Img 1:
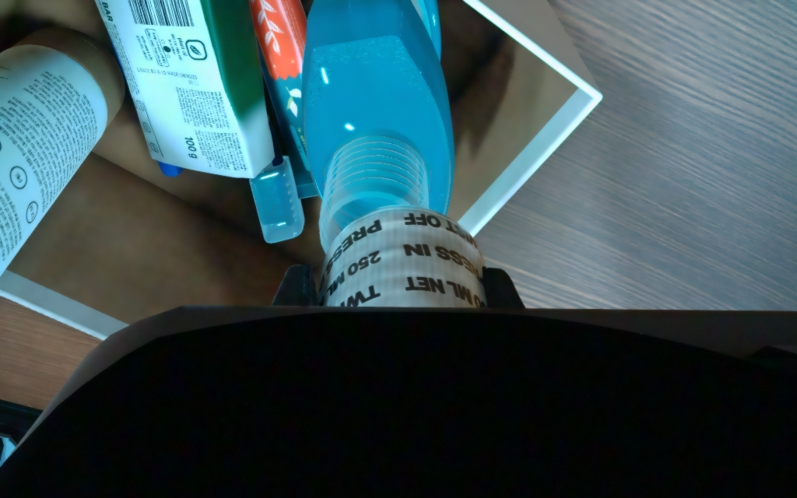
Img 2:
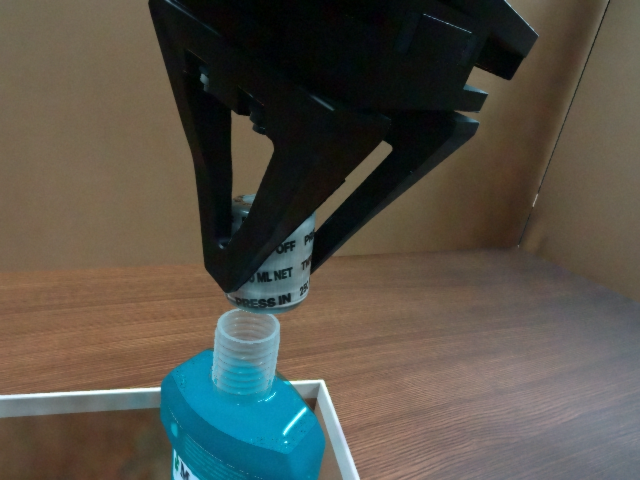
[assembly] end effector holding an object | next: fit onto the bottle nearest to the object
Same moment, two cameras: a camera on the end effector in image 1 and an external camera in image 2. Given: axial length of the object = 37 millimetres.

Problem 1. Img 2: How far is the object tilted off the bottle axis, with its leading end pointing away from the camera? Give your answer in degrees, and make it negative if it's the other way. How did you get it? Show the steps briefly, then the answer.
Leading end at x=264, y=295
10 mm back along its center line: x=266, y=271
If it were straight, that would be at x=267, y=271
The difference has a component of 0.6 px further from the camera
At about 1.19 px/mm, that's 0.6 / 1.19 = 0.5 mm
Its rear end leans asin(0.5 / 10) = 3° that way, so its leading end points nearer to the camera
So: -3

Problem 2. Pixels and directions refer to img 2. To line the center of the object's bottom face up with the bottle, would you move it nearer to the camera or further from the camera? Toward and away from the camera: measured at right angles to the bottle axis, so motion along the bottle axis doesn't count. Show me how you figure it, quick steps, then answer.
Img 2: leading end at x=264, y=295, bottle at x=249, y=324
Img 1: leading end at x=403, y=266, bottle at x=373, y=237
Let g be the gap along the axis, d the offset away from img 2's camera, and s the offset to the right in img 2
s ≈ 4.6 mm
In img 2 it looks 11.2 mm out along the axis: 0.83 g + 0.56 d - 0.01 s = 11.2
In img 1 it looks 5.6 mm out along the axis: 0.59 g - 0.63 d + 0.51 s = 5.6
Solving: g = 10.4 mm, d = 4.6 mm
So: nearer
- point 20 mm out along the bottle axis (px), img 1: x=369, y=297
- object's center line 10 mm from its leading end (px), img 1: x=403, y=296
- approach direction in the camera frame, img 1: [0.01, -0.60, 0.80]
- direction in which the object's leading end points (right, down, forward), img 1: [0.00, -0.55, 0.83]
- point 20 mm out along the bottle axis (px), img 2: x=254, y=277
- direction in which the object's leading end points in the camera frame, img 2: [-0.12, 0.94, 0.31]
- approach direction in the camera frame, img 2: [-0.16, 0.92, 0.35]
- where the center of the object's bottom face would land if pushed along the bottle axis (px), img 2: x=262, y=318
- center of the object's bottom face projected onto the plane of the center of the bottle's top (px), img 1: x=403, y=236
